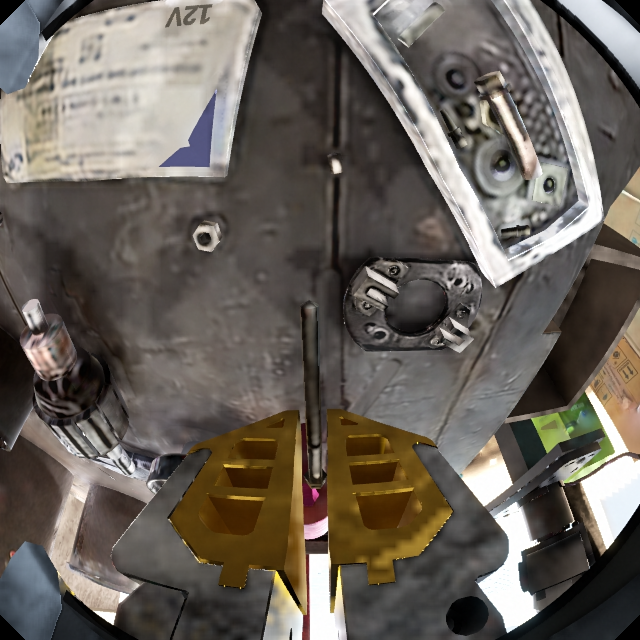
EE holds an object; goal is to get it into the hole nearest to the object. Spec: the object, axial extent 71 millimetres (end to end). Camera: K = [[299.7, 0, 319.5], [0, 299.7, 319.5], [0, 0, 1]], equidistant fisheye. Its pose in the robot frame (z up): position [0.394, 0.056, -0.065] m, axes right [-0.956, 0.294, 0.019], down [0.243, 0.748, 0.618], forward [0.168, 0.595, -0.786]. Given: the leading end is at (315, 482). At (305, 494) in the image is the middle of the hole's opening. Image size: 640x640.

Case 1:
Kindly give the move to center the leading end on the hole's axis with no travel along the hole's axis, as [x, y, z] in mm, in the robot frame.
[4.2, -1.3, 1.7]
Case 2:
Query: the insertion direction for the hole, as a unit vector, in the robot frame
[0.30, 0.95, 0.00]
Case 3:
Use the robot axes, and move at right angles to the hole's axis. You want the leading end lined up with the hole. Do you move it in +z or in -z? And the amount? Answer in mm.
+z, 1.7 mm
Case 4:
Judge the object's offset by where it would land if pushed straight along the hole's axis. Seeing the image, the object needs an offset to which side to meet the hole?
The left
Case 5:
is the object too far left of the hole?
no
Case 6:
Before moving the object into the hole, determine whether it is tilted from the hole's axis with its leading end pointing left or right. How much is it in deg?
0°
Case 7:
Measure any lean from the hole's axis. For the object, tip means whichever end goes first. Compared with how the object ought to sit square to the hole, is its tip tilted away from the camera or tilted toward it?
Toward it
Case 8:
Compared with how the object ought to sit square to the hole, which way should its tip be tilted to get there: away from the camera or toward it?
Away from the camera
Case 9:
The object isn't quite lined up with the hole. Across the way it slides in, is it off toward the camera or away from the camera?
away
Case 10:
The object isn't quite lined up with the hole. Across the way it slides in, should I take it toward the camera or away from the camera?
toward
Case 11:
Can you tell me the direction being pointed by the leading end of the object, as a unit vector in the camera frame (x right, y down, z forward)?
[0.02, 0.93, 0.37]
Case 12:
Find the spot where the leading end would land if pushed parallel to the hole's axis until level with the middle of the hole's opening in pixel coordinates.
(316, 491)
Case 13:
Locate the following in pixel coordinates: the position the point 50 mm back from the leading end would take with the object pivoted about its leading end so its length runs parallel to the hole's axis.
(315, 409)
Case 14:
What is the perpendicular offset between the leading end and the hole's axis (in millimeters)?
4.7 mm
